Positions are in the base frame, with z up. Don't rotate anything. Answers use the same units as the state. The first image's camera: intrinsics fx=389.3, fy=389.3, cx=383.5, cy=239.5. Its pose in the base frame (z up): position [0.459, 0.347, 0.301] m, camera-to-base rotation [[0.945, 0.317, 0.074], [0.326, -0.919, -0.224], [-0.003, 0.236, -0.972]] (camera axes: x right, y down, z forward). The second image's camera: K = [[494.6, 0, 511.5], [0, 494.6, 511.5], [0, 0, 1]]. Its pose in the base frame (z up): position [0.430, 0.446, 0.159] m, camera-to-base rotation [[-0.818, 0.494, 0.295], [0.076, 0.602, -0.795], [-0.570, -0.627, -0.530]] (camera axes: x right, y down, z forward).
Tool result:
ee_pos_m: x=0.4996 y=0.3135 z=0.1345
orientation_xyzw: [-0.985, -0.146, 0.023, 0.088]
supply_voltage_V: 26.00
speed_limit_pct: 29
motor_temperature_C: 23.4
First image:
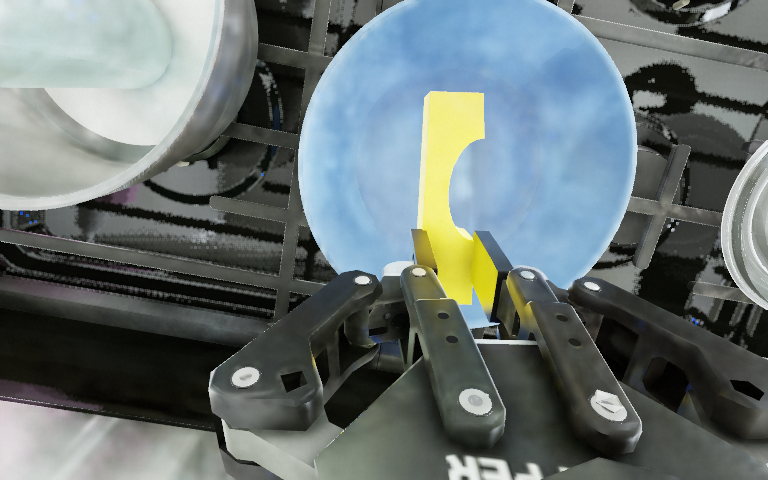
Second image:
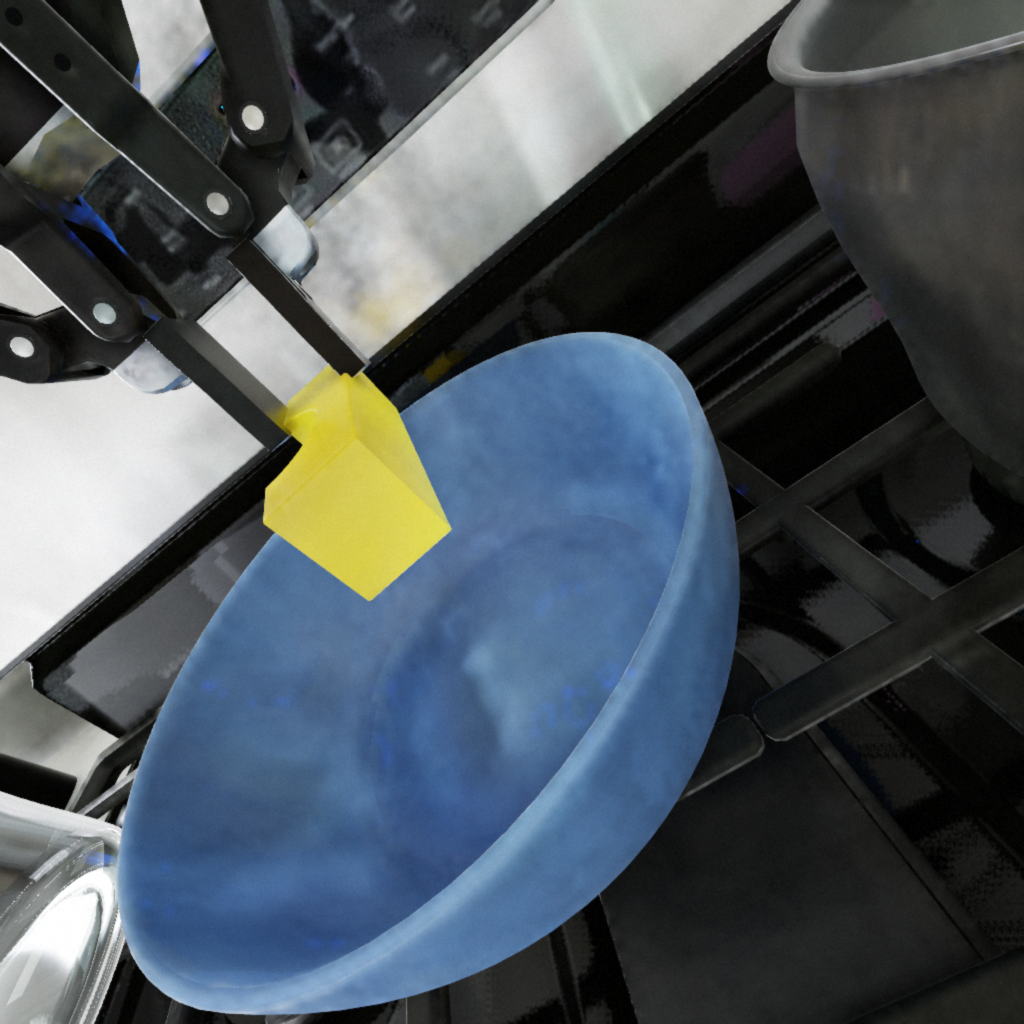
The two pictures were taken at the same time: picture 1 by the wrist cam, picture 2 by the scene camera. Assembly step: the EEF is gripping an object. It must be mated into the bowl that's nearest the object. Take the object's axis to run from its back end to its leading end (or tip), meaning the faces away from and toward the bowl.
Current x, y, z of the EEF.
x=0.4996 y=0.3135 z=0.1345
